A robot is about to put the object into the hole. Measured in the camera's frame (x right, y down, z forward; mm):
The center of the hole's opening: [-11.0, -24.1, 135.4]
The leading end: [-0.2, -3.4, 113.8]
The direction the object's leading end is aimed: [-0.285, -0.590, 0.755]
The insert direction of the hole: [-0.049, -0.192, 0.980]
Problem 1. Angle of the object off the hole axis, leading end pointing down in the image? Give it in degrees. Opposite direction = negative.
-26
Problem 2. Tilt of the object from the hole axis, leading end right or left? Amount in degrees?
left, 14°
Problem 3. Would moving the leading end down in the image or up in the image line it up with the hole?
up
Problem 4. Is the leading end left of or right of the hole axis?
right
